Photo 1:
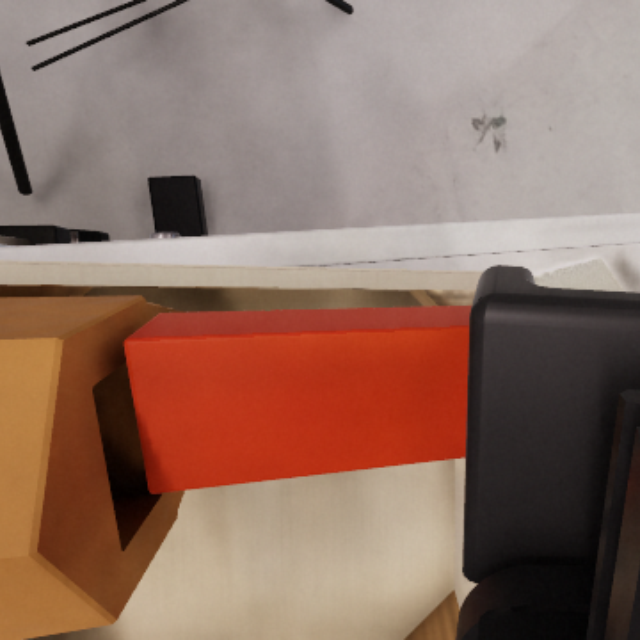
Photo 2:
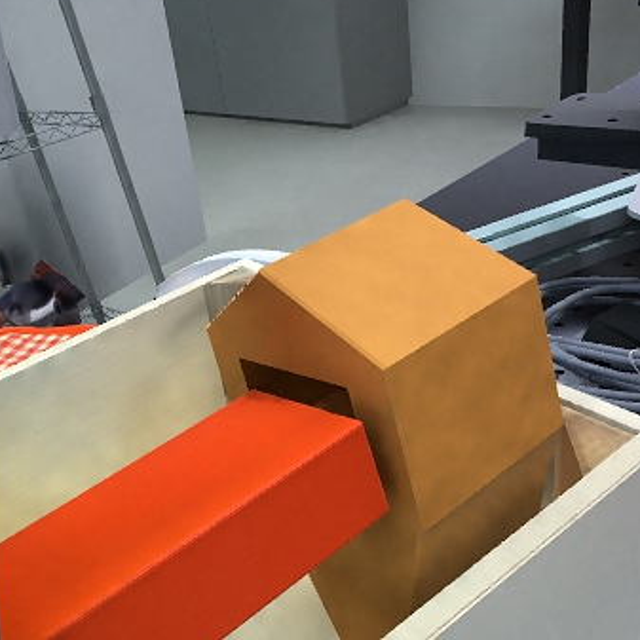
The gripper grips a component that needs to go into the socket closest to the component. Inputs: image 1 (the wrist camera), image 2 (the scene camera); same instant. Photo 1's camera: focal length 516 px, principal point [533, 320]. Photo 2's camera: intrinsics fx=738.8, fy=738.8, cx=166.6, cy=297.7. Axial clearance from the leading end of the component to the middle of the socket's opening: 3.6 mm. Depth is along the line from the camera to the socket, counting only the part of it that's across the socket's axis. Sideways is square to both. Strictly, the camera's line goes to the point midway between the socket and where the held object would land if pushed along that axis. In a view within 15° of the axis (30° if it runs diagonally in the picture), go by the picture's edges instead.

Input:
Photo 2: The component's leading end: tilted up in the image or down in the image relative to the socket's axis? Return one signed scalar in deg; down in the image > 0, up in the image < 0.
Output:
-1.2
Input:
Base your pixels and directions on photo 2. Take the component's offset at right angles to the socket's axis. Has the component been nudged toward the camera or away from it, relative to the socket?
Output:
Toward it
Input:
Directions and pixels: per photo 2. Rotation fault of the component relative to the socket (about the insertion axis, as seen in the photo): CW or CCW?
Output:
CCW
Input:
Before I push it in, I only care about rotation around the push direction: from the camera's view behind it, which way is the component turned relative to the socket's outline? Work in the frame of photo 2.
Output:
Counterclockwise
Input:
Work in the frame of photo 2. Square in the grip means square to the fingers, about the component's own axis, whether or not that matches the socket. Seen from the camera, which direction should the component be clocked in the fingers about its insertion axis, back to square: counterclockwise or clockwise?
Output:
counterclockwise
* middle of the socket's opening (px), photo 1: [132, 447]
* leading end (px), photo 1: [153, 400]
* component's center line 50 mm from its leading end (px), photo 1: [443, 380]
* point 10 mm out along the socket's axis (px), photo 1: [198, 441]
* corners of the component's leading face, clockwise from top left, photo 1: [120, 339], [157, 311], [178, 448], [147, 496]
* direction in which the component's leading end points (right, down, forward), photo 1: [-0.95, 0.03, -0.31]
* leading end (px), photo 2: [316, 444]
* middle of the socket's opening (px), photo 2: [300, 416]
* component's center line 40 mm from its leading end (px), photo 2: [109, 584]
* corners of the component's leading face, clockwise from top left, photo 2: [253, 387], [363, 419], [392, 511], [280, 463]
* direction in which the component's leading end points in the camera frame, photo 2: [0.81, -0.41, 0.41]
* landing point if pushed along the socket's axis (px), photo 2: [332, 434]
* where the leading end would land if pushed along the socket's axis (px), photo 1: [128, 402]
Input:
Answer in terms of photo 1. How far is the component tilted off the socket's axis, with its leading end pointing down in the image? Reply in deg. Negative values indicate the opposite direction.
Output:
0.4
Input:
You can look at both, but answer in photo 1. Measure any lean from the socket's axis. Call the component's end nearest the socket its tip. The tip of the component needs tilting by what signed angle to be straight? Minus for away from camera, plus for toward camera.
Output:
-1.6°
